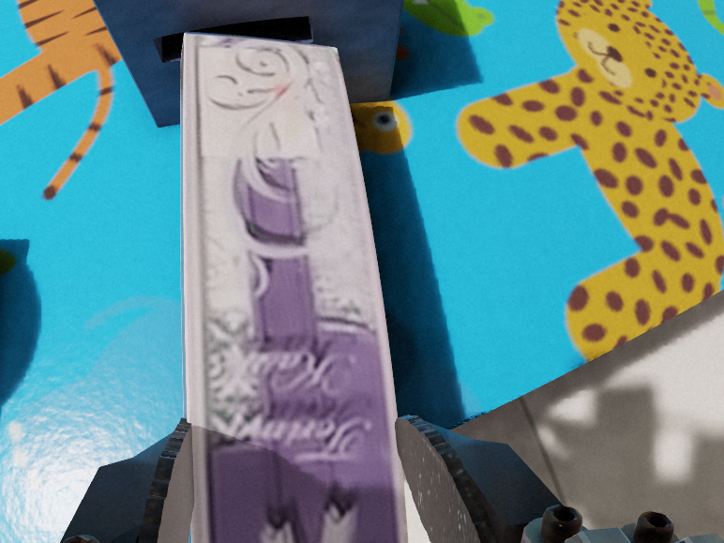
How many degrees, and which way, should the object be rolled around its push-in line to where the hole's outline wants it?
17.7° counterclockwise.

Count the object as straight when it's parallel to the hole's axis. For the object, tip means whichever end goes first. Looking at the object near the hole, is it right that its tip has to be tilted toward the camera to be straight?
Yes

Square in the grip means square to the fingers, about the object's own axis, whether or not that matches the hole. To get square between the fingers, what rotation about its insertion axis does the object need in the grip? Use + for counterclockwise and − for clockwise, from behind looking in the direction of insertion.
12.7°

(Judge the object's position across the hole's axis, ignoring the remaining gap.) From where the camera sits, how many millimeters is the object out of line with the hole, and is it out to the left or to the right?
8 mm, to the right

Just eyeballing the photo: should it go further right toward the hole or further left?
It should go further left.

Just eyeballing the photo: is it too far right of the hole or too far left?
It's too far right.
